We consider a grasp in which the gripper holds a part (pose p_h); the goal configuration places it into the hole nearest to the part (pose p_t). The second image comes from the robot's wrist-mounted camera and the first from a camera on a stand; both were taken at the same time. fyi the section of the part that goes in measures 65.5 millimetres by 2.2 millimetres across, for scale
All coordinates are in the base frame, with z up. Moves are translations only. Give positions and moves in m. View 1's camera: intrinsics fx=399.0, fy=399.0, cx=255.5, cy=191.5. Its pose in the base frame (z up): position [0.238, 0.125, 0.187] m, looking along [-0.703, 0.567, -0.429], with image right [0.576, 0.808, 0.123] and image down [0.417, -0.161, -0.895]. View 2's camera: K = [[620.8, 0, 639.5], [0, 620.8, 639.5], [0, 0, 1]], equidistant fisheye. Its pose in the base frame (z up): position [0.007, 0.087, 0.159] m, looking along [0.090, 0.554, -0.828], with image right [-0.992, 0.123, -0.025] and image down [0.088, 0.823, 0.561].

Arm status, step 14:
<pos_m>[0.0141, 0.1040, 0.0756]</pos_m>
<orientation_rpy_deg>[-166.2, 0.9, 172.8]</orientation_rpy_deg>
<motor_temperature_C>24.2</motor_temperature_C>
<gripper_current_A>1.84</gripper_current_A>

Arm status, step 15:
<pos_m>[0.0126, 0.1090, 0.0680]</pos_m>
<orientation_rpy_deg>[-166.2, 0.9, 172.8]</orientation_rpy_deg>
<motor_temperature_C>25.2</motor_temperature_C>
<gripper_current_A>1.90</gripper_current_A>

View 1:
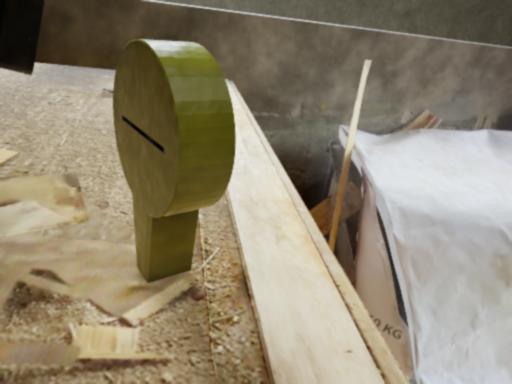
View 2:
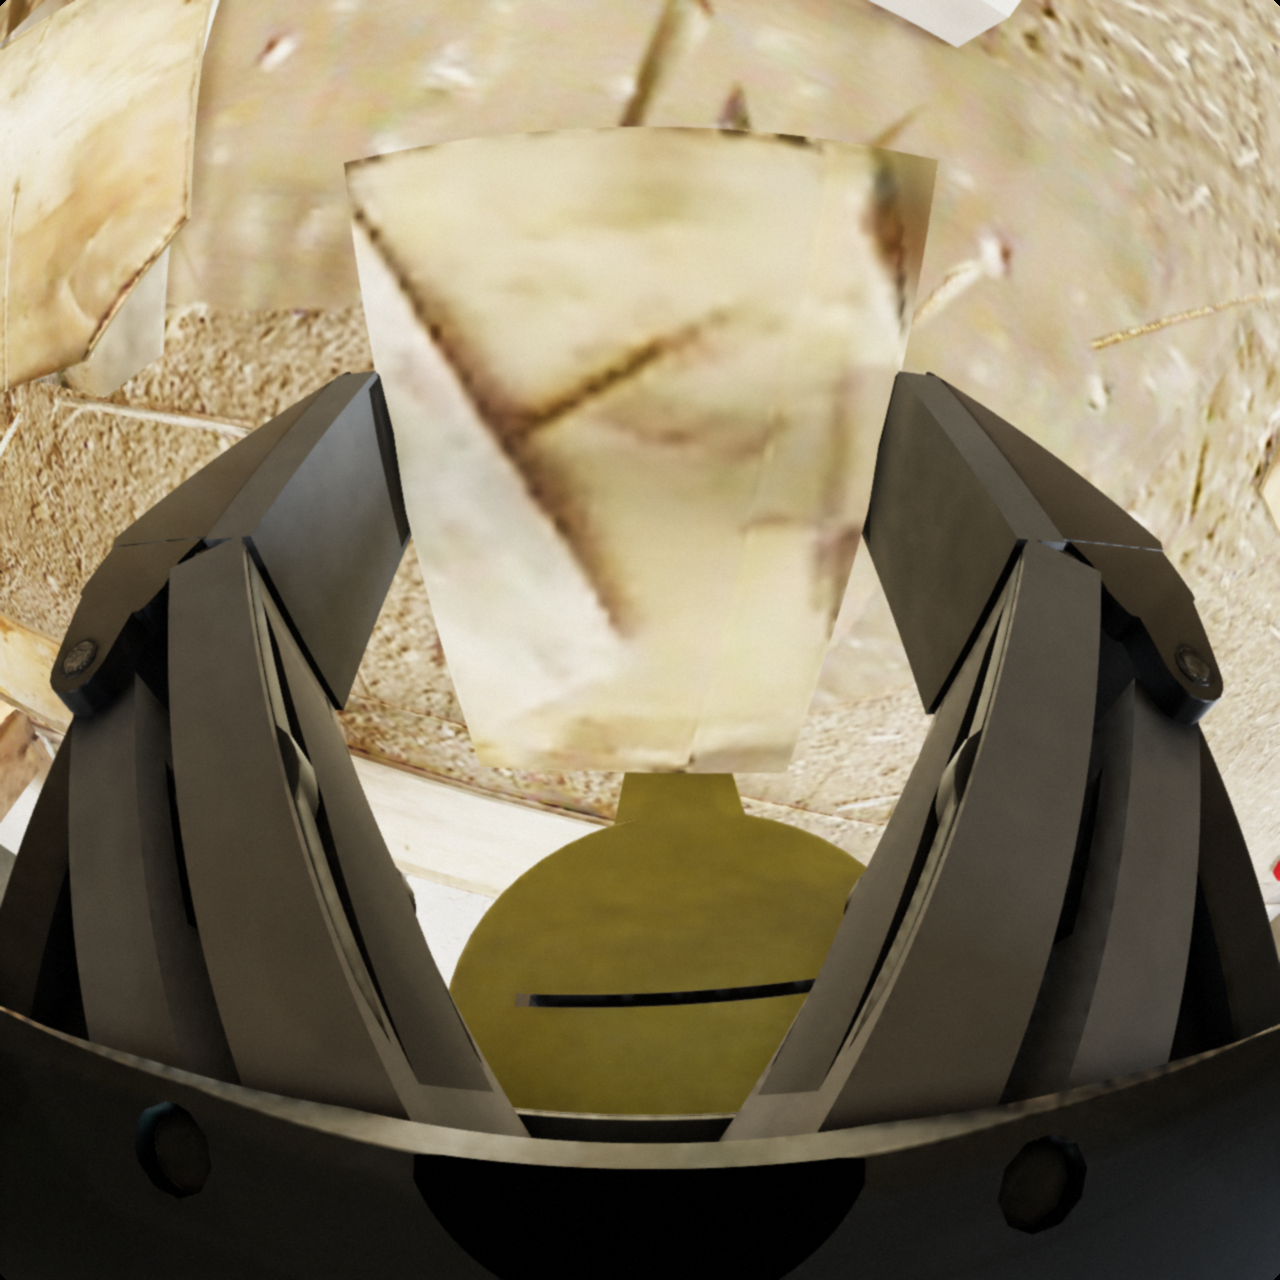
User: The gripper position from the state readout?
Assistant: [0.0126, 0.1090, 0.0680]

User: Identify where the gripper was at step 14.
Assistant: [0.0141, 0.1040, 0.0756]

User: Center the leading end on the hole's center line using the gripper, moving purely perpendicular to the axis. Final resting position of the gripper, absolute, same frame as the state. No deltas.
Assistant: [0.0057, 0.1090, 0.1005]
